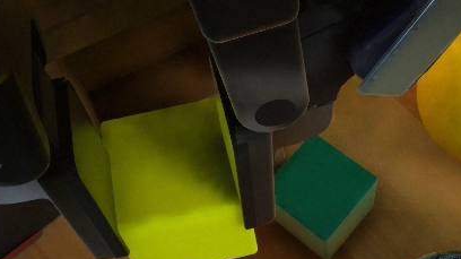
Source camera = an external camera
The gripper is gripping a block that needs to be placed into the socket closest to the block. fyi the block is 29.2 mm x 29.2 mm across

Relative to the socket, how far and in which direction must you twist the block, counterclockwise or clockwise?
Twist it 5° counterclockwise.

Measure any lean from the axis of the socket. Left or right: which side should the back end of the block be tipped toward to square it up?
Right

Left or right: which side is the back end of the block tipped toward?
Left

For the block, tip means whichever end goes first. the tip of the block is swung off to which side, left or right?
right

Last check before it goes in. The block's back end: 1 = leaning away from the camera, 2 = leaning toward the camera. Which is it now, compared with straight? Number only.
2

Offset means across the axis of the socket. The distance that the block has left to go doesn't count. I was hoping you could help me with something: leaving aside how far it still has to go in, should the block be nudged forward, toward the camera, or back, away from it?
forward
